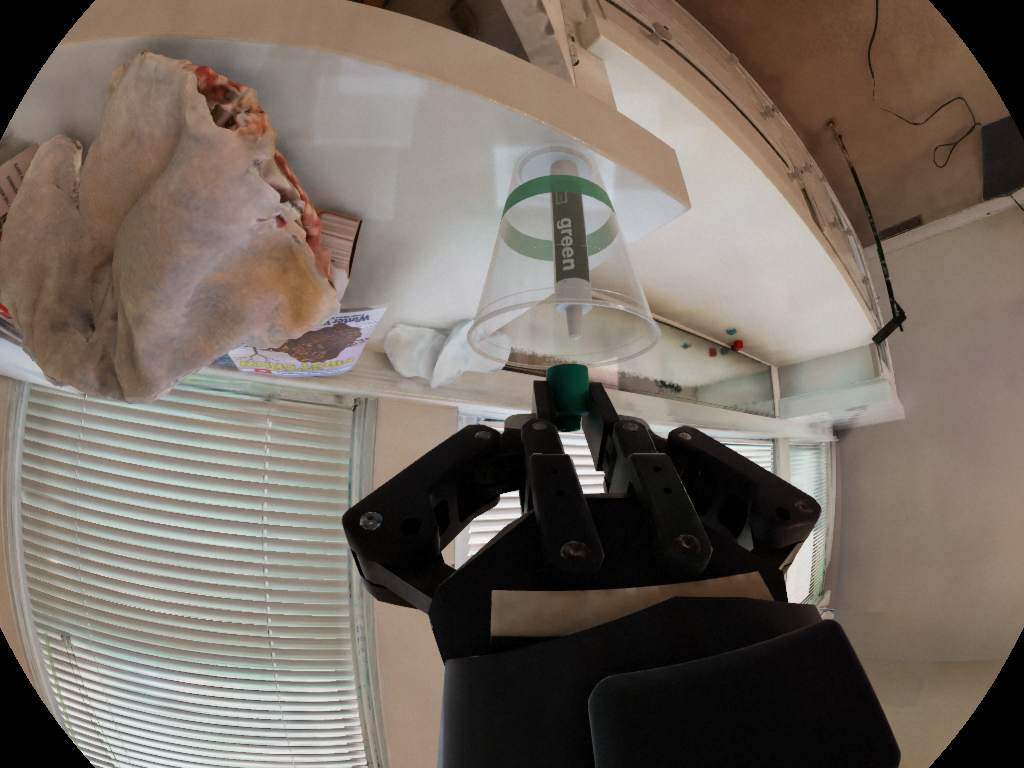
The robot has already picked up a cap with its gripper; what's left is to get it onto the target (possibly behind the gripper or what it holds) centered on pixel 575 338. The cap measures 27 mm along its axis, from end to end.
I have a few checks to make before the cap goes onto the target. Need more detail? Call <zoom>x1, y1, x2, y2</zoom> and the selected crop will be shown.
<zoom>490, 300, 640, 450</zoom>
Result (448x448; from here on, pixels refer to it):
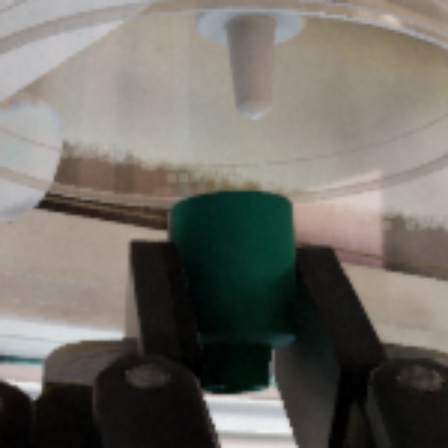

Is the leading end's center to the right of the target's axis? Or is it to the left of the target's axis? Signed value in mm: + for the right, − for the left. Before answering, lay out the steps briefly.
Leading end at (230, 205), target at (254, 116)
Gap along the axis ≈ 16.2 mm
Pushed straight on, it lands at (227, 102)
Its miss has a component of 26.4 px to the left
Scale that way ≈ 6.51 px/mm
Offset = 26.4 / 6.51 = 4.1 mm
=> -4.1

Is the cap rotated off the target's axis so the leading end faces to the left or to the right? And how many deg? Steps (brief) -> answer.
Leading end at (230, 205)
20 mm back along its center line: (232, 339)
If it were straight, that would be at (232, 340)
The difference has a component of 0.2 px to the left
At about 6.99 px/mm, that's 0.2 / 6.99 = 0.0 mm
Its tail end leans asin(0.0 / 20) = 0° that way
=> 0°

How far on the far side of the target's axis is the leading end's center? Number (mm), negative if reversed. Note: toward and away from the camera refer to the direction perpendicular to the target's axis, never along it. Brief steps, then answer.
Leading end at (230, 205), target at (254, 116)
Gap along the axis ≈ 16.2 mm
Pushed straight on, it lands at (227, 102)
Its miss has a component of 15.0 px nearer to the camera
Scale that way ≈ 2.28 px/mm
Offset = 15.0 / 2.28 = 6.6 mm
=> -6.6

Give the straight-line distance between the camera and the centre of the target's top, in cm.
18.3 cm

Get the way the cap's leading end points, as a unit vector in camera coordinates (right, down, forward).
[0.02, -0.97, 0.25]

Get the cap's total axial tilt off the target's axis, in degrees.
1
